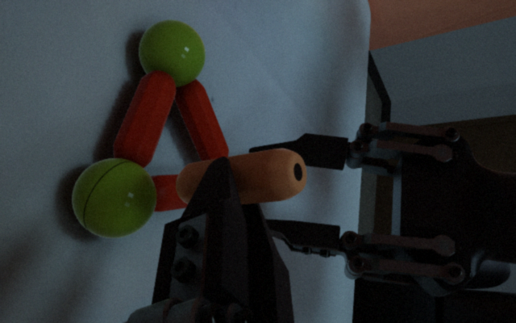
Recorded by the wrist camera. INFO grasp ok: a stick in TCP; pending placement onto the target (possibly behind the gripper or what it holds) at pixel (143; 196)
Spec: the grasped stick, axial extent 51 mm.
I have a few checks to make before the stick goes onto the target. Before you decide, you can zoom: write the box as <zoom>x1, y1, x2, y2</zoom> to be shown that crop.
<zoom>100, 63, 360, 323</zoom>
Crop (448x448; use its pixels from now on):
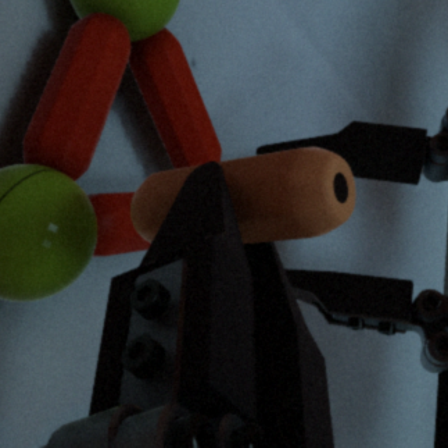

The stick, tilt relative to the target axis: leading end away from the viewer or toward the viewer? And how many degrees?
away, 1°

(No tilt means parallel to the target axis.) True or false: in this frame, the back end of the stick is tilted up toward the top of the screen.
True

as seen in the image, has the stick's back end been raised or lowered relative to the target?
it's been raised.

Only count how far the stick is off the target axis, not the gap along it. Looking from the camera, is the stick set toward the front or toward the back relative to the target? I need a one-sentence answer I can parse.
It is set toward the back.
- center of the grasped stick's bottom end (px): [148, 212]
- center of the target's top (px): [74, 230]
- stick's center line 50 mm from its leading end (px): [338, 188]
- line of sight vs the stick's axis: 47°
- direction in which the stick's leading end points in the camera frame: [-0.84, 0.13, 0.54]
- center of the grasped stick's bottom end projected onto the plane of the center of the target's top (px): [91, 215]
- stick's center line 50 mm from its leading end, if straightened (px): [342, 200]
